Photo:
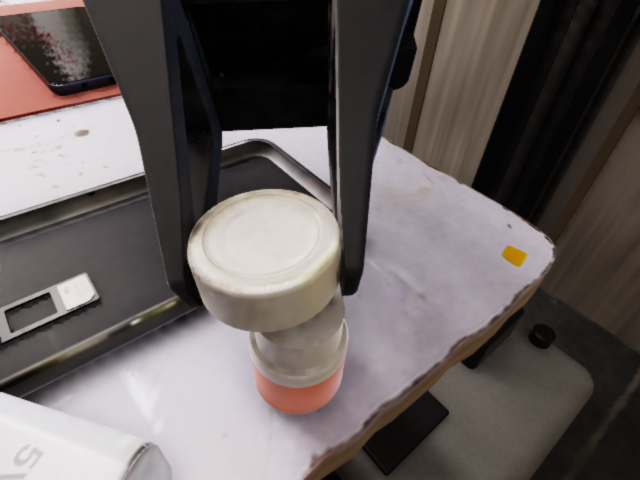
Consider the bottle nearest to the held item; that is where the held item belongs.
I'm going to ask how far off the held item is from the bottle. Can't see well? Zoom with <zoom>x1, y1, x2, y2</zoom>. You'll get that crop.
<zoom>140, 170, 410, 440</zoom>
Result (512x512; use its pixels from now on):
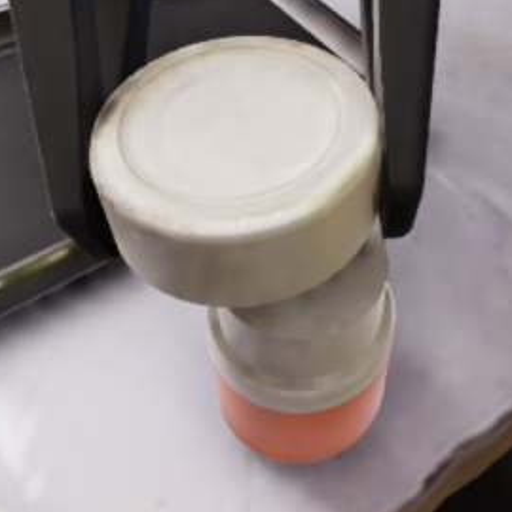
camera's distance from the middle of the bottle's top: 10.5 cm
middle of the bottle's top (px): (300, 260)
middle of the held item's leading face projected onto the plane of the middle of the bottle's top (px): (252, 278)

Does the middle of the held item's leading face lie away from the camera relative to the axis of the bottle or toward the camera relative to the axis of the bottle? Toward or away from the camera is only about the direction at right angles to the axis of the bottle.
toward

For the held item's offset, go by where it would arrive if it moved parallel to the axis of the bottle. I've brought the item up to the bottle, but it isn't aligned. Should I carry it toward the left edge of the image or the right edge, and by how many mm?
The right edge, 7 mm

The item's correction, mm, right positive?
7 mm
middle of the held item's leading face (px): (247, 194)
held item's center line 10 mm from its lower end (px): (239, 132)
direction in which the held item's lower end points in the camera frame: [0.01, 0.74, 0.68]

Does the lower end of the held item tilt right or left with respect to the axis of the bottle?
right
